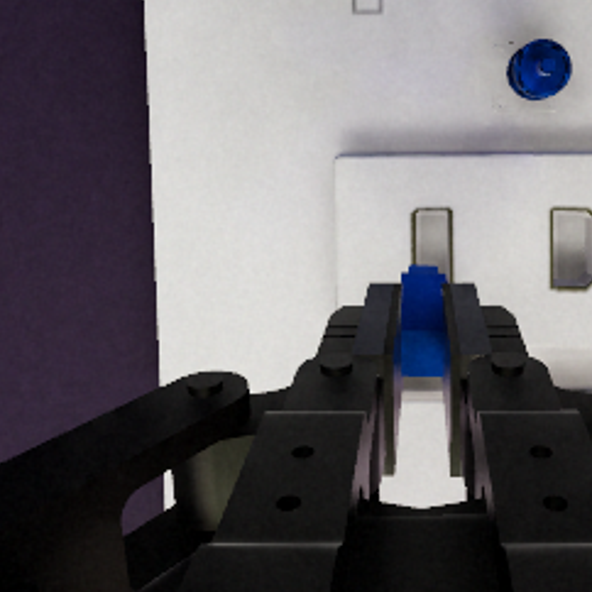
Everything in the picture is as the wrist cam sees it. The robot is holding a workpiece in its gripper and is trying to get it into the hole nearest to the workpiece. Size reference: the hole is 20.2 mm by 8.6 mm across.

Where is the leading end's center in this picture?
(423, 302)
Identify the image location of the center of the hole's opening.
(432, 249)
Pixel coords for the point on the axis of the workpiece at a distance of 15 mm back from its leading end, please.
(424, 330)
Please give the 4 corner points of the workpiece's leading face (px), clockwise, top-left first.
(408, 264), (437, 264), (438, 339), (409, 339)
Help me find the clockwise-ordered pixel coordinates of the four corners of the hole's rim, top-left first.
(415, 211), (448, 210), (449, 288), (416, 288)
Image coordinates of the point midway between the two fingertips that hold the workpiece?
(422, 341)
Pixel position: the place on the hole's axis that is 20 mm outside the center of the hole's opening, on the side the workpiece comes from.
(435, 261)
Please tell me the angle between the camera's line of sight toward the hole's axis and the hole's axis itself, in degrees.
8
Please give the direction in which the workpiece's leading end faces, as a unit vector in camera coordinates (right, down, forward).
[0.00, -0.28, 0.96]
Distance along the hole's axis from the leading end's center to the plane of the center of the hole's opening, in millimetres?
Can't tell exactly from nearly end-on: roughly 17 to 38 mm. A side view would help.
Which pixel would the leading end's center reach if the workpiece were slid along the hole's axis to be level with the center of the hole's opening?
(421, 279)
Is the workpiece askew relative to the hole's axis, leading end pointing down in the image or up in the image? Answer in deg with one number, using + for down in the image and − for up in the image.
-11
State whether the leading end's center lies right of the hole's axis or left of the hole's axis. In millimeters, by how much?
2.9 mm left
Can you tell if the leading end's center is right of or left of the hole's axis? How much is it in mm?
2.9 mm left
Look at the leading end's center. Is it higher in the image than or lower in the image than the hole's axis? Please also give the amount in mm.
7.8 mm lower
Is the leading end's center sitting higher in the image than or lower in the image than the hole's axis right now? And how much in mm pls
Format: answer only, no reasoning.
7.8 mm lower
